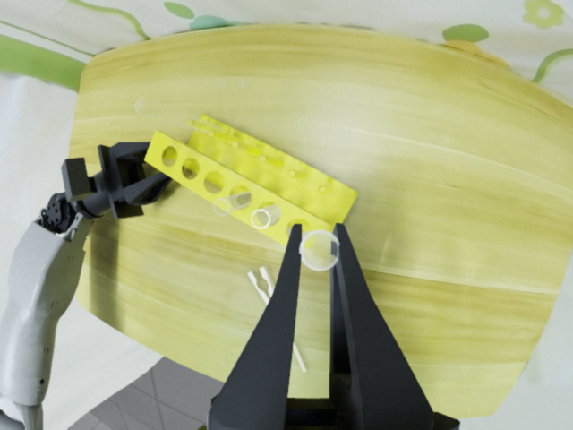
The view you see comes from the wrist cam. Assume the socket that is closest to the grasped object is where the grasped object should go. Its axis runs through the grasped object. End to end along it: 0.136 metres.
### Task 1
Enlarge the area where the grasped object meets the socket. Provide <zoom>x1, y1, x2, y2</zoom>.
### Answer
<zoom>260, 190, 360, 290</zoom>
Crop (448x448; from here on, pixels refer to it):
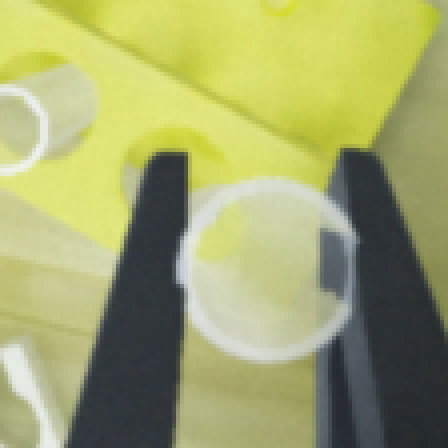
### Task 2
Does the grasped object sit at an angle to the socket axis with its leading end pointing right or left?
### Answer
Left
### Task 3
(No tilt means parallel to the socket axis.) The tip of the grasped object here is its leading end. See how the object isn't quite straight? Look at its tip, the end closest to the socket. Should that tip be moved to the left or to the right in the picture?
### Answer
Right
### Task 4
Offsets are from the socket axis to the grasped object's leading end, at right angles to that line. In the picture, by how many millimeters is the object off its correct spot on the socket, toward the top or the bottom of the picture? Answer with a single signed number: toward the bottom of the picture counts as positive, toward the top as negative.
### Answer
+6.2 mm
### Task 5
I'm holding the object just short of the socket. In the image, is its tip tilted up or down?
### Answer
Down
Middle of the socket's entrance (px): (174, 183)
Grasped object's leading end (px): (208, 223)
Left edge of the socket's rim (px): (119, 181)
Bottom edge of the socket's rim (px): (174, 238)
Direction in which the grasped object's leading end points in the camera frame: [0.04, 0.07, 1.00]
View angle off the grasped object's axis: 3°
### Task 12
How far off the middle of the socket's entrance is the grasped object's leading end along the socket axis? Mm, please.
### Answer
Hard to tell from nearly end-on: about 0 to 16 mm. A side view would settle it.
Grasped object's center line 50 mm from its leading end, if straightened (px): (164, 293)
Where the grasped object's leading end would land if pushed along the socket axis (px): (214, 214)
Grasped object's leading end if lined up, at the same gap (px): (167, 191)
